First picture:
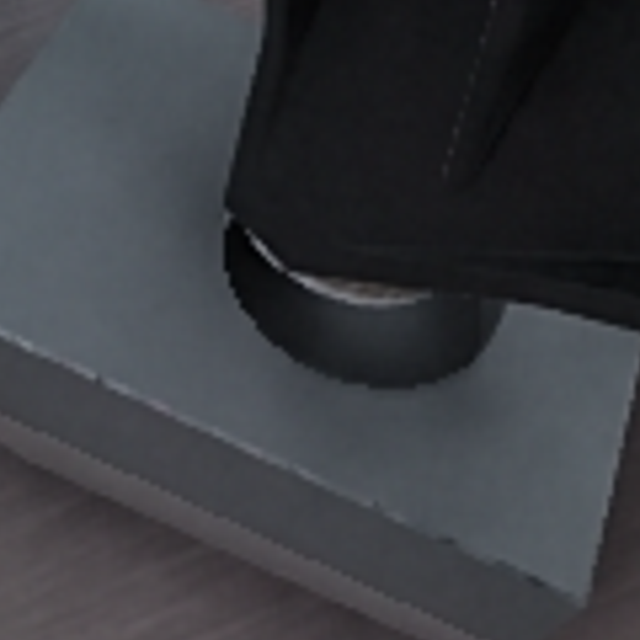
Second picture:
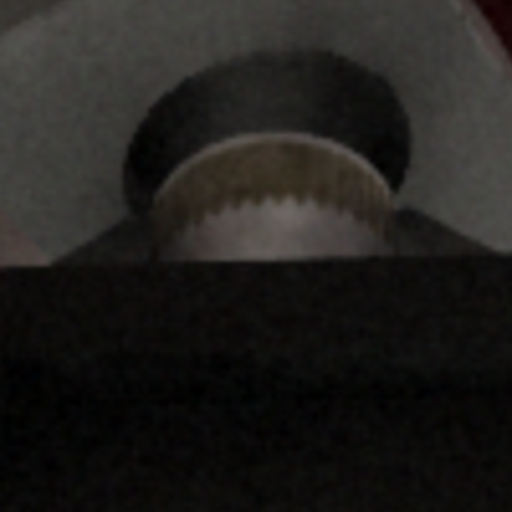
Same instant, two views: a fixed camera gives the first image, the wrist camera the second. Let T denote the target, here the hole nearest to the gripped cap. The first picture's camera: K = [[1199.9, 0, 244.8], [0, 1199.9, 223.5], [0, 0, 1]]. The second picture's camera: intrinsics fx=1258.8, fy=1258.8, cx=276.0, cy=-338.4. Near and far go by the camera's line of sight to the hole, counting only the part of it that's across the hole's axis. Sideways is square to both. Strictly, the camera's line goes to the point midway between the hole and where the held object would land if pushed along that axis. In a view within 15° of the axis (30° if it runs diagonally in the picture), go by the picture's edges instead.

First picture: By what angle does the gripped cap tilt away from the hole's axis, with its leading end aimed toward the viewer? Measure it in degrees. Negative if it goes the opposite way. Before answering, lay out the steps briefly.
Leading end at (347, 203)
10 mm back along its center line: (379, 150)
If it were straight, that would be at (370, 153)
The difference has a component of 7.3 px away from the viewer
At about 6.54 px/mm, that's 7.3 / 6.54 = 1.1 mm
Its tail end leans asin(1.1 / 10) = 6° that way, so its leading end points toward the viewer
=> 6

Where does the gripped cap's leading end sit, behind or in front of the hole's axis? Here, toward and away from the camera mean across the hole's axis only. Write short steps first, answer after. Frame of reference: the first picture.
The first picture: leading end at (347, 203), hole at (367, 255)
The second picture: leading end at (273, 226), hole at (269, 165)
Let g be the gap along the axis, d the offset away from the first picture's camera, and s the offset to the right in the first picture
s ≈ -4.9 mm
In the first picture it looks 4.6 mm out along the axis: 0.6 g + 0.8 d + 0.02 s = 4.6
In the second picture it looks -1.2 mm across the axis (right is positive): -0.95 d - 0.32 s = -1.2
Solving: g = 3.9 mm, d = 2.9 mm
=> behind

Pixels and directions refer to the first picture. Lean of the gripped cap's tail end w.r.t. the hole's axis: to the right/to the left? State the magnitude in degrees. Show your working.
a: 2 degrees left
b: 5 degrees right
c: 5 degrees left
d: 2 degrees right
Leading end at (347, 203)
10 mm back along its center line: (379, 150)
If it were straight, that would be at (370, 153)
The difference has a component of 7.0 px to the right
At about 8.7 px/mm, that's 7.0 / 8.7 = 0.8 mm
Its tail end leans asin(0.8 / 10) = 5° that way, so its leading end points to the left
=> b
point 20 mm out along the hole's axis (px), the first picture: (417, 157)
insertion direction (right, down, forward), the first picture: [-0.19, 0.56, 0.81]
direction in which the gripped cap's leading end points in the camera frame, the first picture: [-0.31, 0.59, 0.74]
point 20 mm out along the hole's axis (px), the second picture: (300, 305)
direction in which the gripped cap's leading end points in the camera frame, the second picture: [-0.03, -0.39, 0.92]
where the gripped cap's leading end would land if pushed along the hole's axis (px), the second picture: (267, 200)
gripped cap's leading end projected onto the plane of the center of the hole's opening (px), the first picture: (339, 221)
